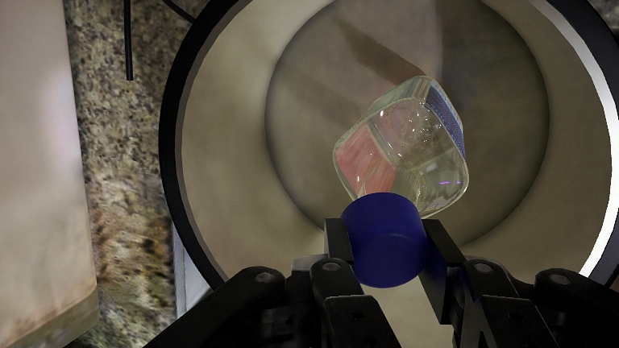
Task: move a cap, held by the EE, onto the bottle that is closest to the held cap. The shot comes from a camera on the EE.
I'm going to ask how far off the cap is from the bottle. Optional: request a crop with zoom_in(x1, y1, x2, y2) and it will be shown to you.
zoom_in(300, 160, 440, 300)
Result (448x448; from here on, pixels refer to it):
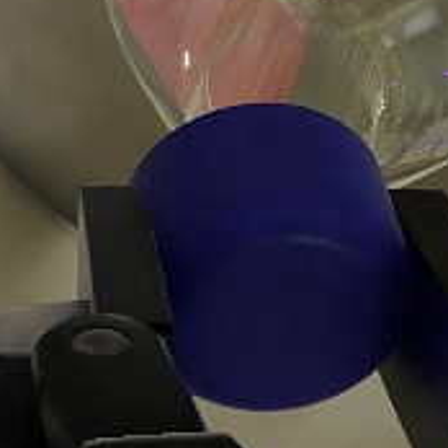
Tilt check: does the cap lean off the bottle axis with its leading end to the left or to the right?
Left
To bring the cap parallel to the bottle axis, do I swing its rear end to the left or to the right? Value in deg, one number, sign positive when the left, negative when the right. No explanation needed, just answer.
20
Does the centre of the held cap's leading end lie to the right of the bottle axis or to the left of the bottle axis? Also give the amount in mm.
Right, 0.2 mm
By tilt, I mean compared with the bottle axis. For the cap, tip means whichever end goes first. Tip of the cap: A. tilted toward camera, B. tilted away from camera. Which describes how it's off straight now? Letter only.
A
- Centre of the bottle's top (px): [277, 130]
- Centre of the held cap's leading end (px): [252, 209]
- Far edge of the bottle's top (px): [250, 211]
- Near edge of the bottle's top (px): [307, 45]
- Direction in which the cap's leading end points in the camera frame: [-0.02, -0.53, 0.85]
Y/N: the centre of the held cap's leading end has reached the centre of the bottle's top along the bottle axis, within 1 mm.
No
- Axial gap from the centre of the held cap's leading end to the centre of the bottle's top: 25.7 mm
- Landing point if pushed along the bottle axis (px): [279, 130]
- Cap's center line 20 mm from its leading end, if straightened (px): [225, 287]
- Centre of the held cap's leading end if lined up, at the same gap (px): [250, 209]
